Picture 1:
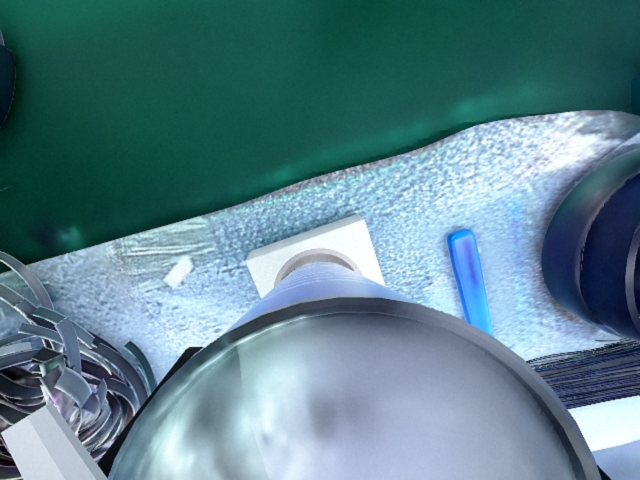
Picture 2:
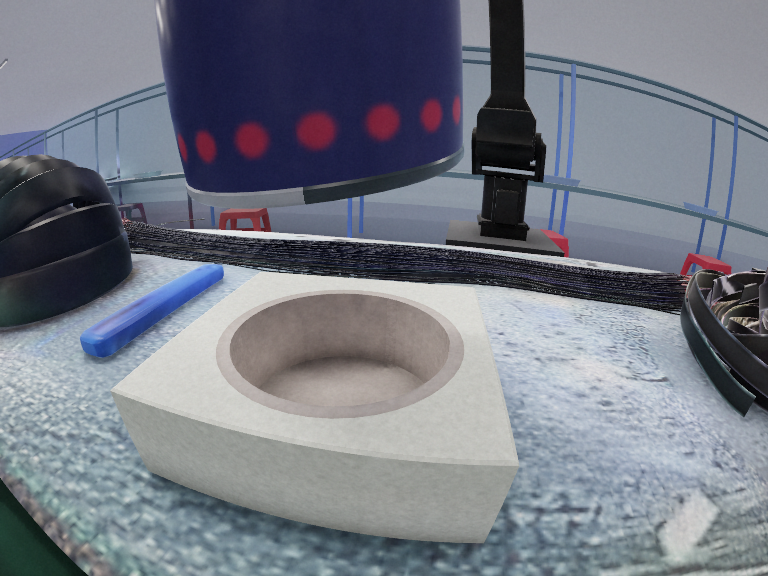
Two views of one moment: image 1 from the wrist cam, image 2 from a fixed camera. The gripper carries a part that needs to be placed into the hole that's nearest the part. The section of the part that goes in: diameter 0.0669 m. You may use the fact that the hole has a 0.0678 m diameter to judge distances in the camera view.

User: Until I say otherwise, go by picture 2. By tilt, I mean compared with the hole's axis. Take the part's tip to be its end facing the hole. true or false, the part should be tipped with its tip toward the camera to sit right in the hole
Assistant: true
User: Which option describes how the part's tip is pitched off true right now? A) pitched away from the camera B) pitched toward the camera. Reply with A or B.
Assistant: A
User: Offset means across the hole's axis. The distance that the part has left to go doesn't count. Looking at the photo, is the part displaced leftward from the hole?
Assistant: Yes
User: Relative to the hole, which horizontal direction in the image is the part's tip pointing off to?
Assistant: Right
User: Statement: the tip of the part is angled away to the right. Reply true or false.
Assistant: true
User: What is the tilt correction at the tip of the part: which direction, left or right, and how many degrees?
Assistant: Left, 7.2°
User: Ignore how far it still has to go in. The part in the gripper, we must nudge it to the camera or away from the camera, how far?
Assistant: Away from the camera, 7.4 mm.
